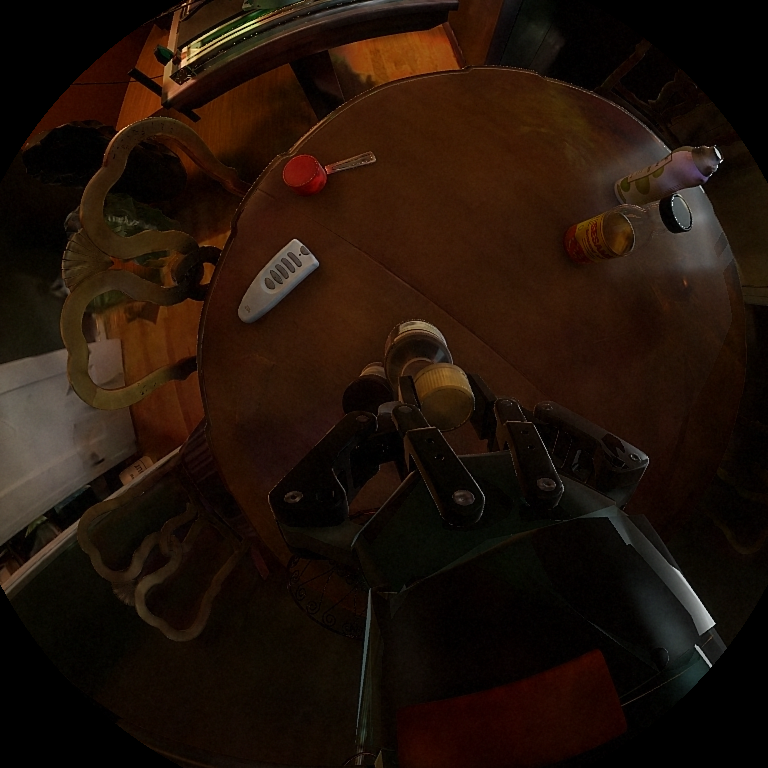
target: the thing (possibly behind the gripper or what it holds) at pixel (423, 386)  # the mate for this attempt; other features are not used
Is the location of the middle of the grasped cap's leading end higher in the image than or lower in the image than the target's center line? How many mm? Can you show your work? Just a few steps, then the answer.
Leading end at (439, 388), target at (423, 386)
Gap along the axis ≈ 13.1 mm
Pushed straight on, it lands at (437, 382)
Its miss has a component of 4.1 px up in the image
Scale that way ≈ 1.61 px/mm
Offset = 4.1 / 1.61 = 2.5 mm
=> Higher, 2.5 mm
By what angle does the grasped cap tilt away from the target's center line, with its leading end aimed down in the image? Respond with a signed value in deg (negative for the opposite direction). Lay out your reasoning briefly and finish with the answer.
Leading end at (439, 388)
20 mm back along its center line: (445, 411)
If it were straight, that would be at (443, 398)
The difference has a component of 14.0 px down in the image
At about 1.9 px/mm, that's 14.0 / 1.9 = 7.4 mm
Its back end leans asin(7.4 / 20) = 22° that way, so its leading end points up in the image
=> -22
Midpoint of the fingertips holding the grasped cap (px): (437, 389)
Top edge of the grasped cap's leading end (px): (442, 362)
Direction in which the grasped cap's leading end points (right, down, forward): [-0.01, -0.58, 0.81]
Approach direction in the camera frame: [0.07, -0.24, 0.97]
